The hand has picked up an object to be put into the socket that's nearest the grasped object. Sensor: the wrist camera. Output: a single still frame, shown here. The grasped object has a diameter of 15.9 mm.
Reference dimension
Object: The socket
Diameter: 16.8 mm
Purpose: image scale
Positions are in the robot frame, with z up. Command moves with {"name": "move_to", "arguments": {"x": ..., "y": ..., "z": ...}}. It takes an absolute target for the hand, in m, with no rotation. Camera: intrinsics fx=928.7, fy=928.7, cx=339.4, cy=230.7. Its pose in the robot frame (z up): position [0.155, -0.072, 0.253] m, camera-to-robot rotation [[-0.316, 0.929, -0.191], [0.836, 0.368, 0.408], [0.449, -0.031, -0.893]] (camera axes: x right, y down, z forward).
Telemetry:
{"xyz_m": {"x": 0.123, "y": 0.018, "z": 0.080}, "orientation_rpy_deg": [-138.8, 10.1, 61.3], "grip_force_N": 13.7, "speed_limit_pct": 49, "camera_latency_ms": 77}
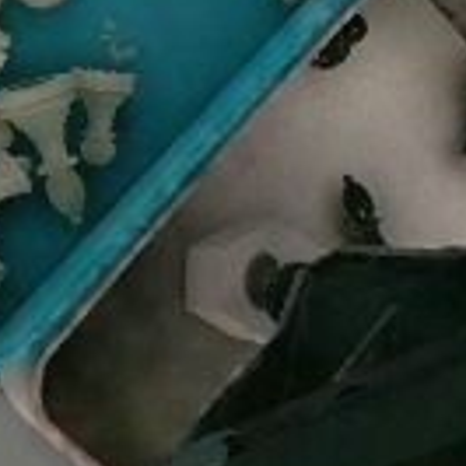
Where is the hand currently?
{"x": 0.123, "y": 0.018, "z": 0.080}
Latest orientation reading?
[-138.8, 10.1, 61.3]
